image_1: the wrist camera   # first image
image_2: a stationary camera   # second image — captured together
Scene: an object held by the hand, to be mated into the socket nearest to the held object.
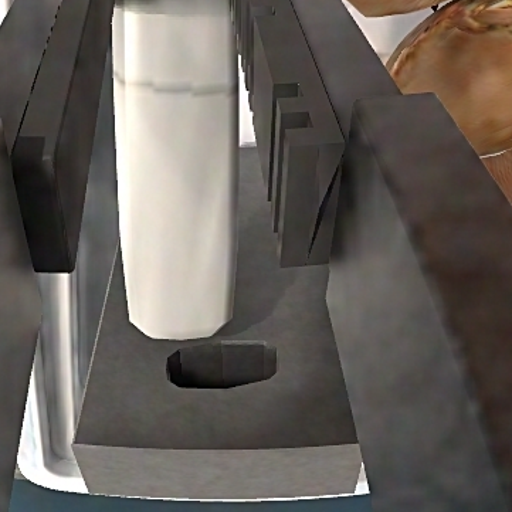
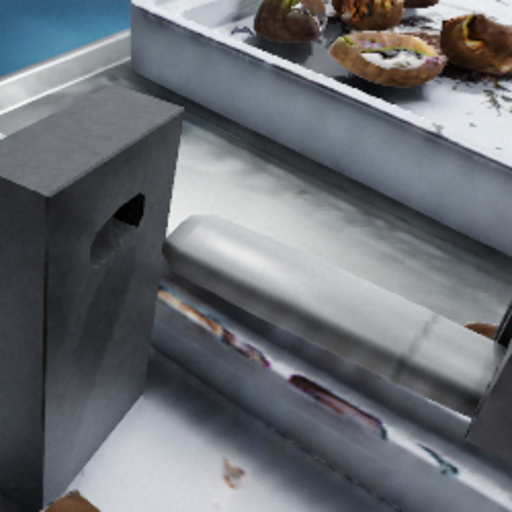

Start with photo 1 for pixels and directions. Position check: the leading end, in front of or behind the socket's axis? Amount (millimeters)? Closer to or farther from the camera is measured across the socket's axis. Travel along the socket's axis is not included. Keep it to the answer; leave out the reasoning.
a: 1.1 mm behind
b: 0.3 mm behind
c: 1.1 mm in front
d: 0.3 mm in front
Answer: a

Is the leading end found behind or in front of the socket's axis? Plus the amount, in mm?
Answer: behind, 1.1 mm

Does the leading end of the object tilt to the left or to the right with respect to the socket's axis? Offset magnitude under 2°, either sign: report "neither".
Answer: left

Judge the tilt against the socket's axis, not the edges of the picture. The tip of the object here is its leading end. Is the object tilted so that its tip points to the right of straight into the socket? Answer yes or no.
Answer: no

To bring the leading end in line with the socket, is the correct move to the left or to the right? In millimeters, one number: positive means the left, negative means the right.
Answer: -7.8

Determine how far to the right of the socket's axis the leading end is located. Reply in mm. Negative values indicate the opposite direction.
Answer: -7.8
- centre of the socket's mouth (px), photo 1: (223, 364)
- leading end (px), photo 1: (180, 331)
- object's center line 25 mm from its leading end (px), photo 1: (180, 239)
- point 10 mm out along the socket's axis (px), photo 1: (221, 334)
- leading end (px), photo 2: (174, 232)
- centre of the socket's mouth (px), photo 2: (118, 230)
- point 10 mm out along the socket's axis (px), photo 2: (155, 245)
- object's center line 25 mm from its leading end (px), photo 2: (269, 278)
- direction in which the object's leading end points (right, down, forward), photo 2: [-0.83, -0.40, 0.39]
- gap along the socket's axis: 10.6 mm
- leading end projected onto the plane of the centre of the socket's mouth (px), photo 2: (136, 216)
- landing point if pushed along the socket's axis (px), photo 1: (184, 363)
